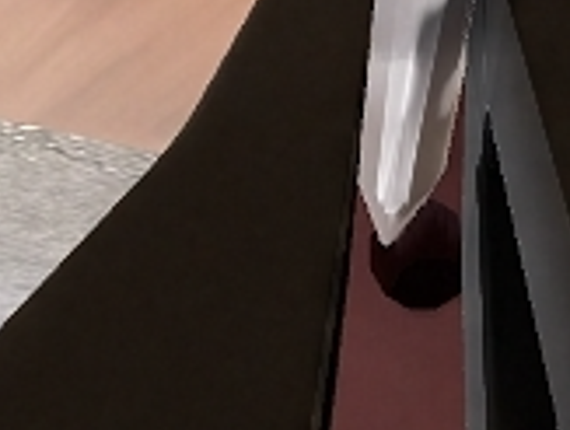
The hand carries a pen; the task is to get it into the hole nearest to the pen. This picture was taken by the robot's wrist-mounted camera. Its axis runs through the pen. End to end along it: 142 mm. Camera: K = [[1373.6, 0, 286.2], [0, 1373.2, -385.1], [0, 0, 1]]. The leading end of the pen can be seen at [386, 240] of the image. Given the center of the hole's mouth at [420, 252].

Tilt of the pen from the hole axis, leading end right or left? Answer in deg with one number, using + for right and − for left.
-8.8
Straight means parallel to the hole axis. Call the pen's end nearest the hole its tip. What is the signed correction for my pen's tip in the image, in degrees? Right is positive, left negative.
8.8°
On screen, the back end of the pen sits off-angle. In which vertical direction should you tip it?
Down
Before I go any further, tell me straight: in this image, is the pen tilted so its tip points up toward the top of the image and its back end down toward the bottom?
No
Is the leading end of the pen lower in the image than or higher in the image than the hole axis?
lower
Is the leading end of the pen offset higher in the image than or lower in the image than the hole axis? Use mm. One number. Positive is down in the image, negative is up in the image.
+2.3
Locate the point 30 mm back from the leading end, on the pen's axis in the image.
[410, 65]
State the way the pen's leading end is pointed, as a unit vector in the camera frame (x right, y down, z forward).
[-0.01, 0.75, 0.66]
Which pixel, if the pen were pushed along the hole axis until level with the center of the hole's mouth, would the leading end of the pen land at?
[399, 278]
